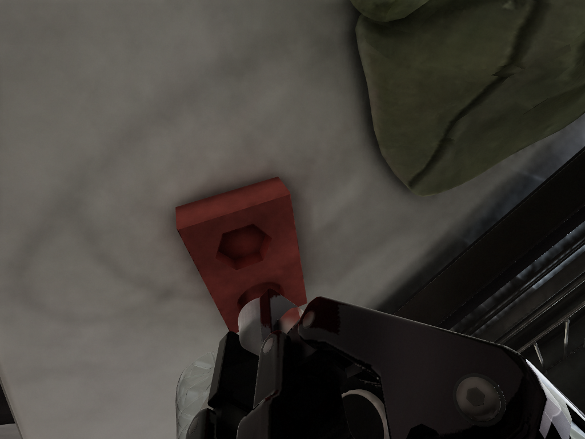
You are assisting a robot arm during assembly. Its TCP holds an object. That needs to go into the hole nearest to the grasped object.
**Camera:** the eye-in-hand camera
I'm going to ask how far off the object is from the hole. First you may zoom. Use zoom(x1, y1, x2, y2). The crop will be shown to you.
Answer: zoom(220, 240, 340, 360)
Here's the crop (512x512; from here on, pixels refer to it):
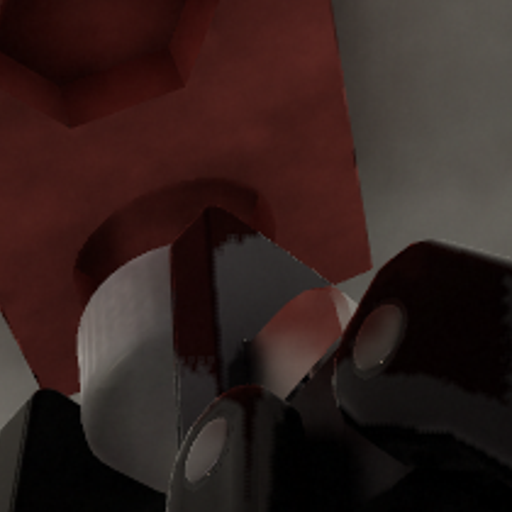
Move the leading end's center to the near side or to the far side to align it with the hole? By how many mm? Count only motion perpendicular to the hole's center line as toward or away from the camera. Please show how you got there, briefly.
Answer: Leading end at (189,333), hole at (177,255)
Gap along the axis ≈ 15.5 mm
Pushed straight in, it lands at (157,238)
Its miss has a component of 23.7 px to the near side
Scale that way ≈ 4.66 px/mm
Offset = 23.7 / 4.66 = 5.1 mm
Final answer: Far side, 5.1 mm
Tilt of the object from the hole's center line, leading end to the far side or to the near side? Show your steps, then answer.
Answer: If it were straight, the object would be seen about 56° from end-on
It's seen about 42° from end-on
Its tail end leans 56 - 42 = 14° to the near side, so its leading end points to the far side
Final answer: Far side
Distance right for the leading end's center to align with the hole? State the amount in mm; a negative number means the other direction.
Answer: +1.8
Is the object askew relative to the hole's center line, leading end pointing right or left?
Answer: Right
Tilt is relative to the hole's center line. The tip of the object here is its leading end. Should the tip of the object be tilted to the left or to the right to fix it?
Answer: The tip should be tilted to the left.
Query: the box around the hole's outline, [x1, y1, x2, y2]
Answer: [72, 178, 275, 327]
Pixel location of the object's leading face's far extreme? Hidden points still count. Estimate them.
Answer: (213,413)
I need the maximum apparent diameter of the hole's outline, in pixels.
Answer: 215 px
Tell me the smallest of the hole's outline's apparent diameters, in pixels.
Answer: 132 px
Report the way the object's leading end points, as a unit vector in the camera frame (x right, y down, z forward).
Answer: [-0.20, -0.36, 0.91]
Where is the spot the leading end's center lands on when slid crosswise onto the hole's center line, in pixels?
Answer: (210,349)
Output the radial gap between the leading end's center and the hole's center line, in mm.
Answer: 5.4 mm
